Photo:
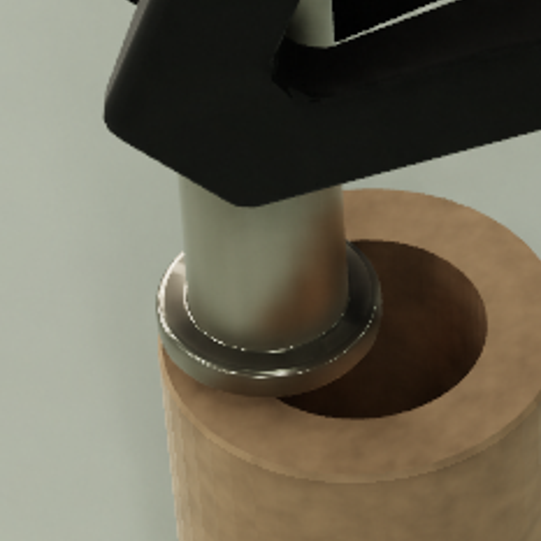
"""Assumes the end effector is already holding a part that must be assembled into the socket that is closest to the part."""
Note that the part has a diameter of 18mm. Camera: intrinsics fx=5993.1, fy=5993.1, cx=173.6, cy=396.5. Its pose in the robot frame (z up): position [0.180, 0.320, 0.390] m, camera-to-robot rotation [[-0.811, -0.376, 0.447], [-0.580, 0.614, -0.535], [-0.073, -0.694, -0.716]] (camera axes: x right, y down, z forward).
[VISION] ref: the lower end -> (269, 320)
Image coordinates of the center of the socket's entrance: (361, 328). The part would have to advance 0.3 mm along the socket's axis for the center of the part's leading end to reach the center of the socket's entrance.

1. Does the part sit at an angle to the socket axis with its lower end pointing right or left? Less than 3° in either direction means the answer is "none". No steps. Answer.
none
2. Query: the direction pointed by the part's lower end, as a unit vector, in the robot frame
[0.01, 0.00, -1.00]
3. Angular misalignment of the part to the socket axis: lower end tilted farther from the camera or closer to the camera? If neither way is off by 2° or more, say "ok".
ok
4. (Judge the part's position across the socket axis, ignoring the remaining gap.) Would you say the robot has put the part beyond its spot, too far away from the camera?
Yes
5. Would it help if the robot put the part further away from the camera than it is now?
No
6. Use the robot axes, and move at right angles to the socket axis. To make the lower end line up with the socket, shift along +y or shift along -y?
-y
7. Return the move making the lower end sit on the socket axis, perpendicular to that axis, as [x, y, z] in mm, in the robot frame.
[-6.6, -3.3, 0.0]
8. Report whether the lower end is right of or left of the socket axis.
Left
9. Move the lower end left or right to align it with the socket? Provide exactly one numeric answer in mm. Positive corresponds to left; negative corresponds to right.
-7.2
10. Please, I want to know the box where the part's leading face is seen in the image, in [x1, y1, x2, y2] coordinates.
[158, 241, 382, 401]
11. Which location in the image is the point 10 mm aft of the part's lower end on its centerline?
(263, 231)
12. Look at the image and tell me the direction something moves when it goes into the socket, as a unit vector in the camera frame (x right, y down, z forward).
[0.07, 0.69, 0.72]
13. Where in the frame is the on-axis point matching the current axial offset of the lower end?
(361, 325)
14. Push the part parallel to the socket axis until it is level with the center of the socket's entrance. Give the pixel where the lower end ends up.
(270, 323)
